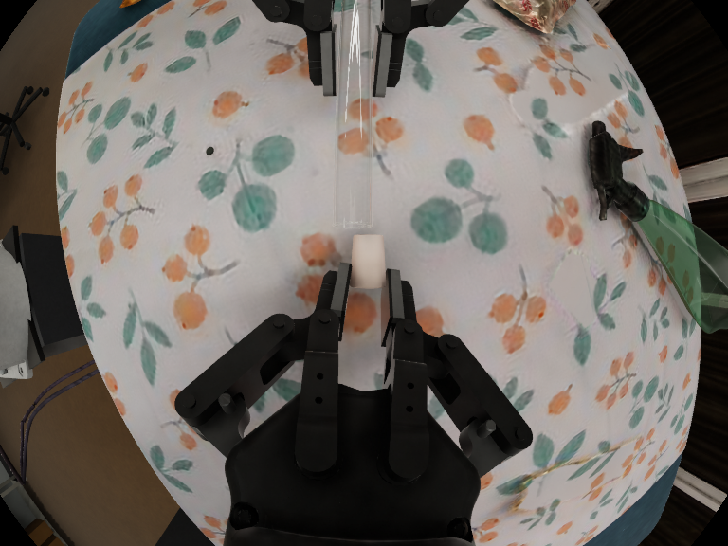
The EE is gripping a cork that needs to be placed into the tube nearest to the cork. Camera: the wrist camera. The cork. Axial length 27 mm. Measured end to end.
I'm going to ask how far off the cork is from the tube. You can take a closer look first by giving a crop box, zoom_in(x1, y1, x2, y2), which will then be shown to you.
zoom_in(300, 210, 400, 310)
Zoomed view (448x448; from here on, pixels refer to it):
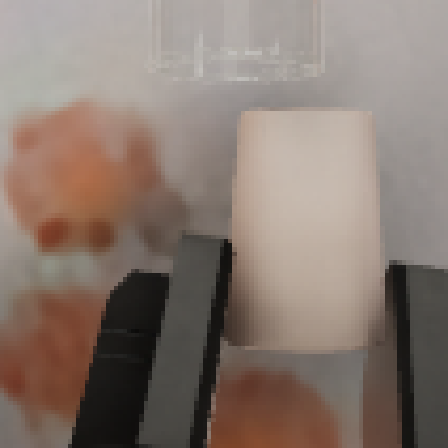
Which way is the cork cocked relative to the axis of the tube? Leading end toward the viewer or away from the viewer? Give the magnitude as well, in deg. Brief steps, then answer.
If it were straight, the cork would be seen about 84° from end-on
It's seen about 87° from end-on
Its tail end leans 87 - 84 = 3° away from the viewer, so its leading end points toward the viewer
So: 3° toward
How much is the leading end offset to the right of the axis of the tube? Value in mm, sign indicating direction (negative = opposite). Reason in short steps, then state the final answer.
Leading end at [307, 112], tube at [236, 71]
Gap along the axis ≈ 3.3 mm
Pushed straight in, it lands at [307, 83]
Its miss has a component of 71.2 px to the right
Scale that way ≈ 8.8 px/mm
Offset = 71.2 / 8.8 = 8.1 mm
So: +8.1
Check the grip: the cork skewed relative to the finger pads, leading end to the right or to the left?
left
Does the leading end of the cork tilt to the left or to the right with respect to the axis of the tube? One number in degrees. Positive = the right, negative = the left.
0
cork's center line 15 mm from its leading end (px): [305, 240]
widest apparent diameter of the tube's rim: 156 px
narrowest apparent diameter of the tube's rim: 20 px
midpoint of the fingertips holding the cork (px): [301, 345]
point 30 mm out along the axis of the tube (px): [235, 348]
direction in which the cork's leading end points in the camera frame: [0.01, -1.00, -0.07]
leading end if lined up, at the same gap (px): [235, 102]
